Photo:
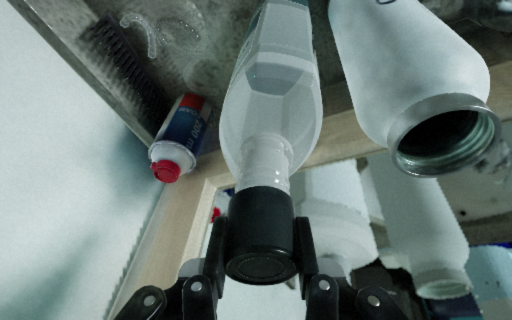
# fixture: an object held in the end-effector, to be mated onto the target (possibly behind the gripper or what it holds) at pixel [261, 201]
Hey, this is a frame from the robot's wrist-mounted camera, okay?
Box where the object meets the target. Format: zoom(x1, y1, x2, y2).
zoom(190, 140, 320, 270)
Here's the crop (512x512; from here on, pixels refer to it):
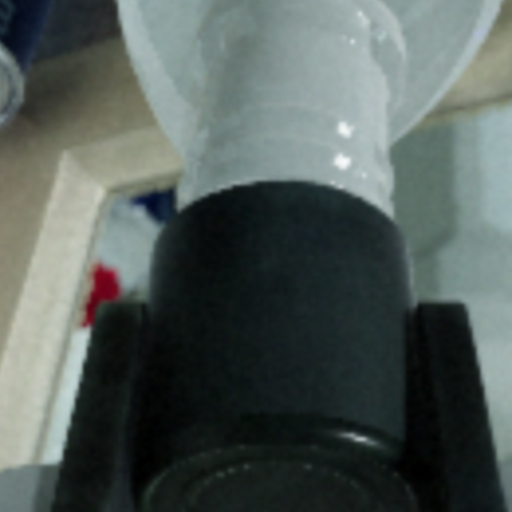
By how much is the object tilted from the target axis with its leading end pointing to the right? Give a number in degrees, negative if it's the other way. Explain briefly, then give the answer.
Leading end at (280, 264)
30 mm back along its center line: (279, 437)
If it were straight, that would be at (263, 441)
The difference has a component of 15.7 px to the right
At about 7.15 px/mm, that's 15.7 / 7.15 = 2.2 mm
Its tail end leans asin(2.2 / 30) = 4° that way, so its leading end points to the left
=> -4
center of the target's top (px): (280, 240)
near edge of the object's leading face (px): (288, 177)
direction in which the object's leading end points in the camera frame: [0.02, -0.67, 0.74]
